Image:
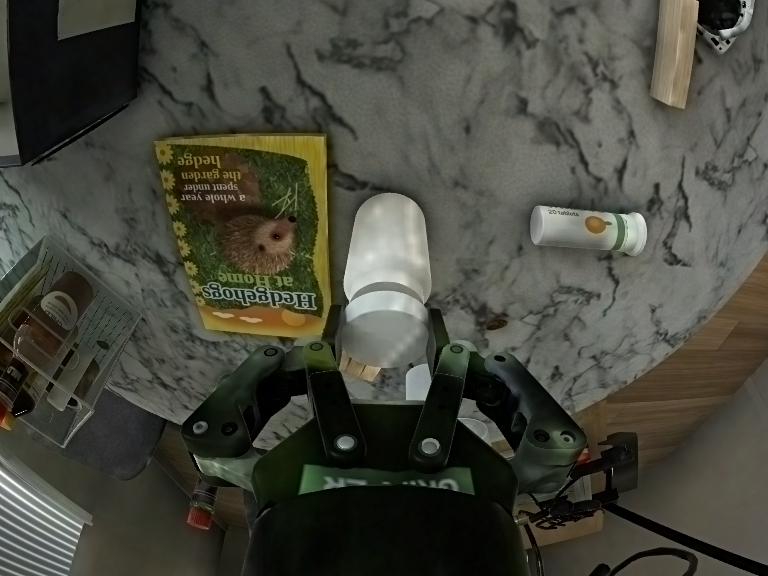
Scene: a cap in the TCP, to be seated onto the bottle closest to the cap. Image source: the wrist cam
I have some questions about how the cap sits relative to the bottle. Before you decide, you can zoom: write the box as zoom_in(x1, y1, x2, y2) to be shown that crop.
zoom_in(310, 240, 460, 390)
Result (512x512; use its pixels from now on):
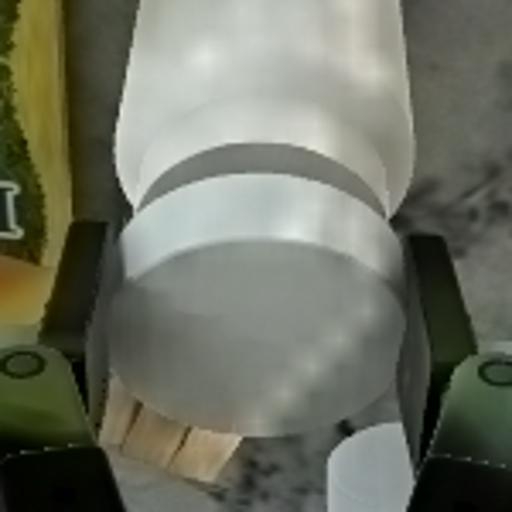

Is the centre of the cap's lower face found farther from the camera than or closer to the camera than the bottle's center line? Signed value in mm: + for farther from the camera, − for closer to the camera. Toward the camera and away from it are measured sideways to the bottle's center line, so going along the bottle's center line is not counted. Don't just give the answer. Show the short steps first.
Leading end at [258, 283], bottle at [260, 241]
Gap along the axis ≈ 7.0 mm
Pushed straight on, it lands at [259, 252]
Its miss has a component of 10.8 px farther from the camera
Scale that way ≈ 4.51 px/mm
Offset = 10.8 / 4.51 = 2.4 mm
So: 2.4

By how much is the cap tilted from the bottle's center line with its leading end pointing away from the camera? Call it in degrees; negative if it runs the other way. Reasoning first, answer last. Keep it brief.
Leading end at [258, 283]
10 mm back along its center line: [257, 332]
If it were straight, that would be at [256, 330]
The difference has a component of 1.2 px farther from the camera
At about 4.46 px/mm, that's 1.2 / 4.46 = 0.3 mm
Its tail end leans asin(0.3 / 10) = 2° that way, so its leading end points closer to the camera
So: -2
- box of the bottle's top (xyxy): [132, 141, 390, 329]
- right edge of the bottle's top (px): [390, 246]
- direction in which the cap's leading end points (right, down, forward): [0.01, -0.67, 0.74]
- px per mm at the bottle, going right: 6.3
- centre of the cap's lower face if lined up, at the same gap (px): [259, 272]
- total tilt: 2 degrees
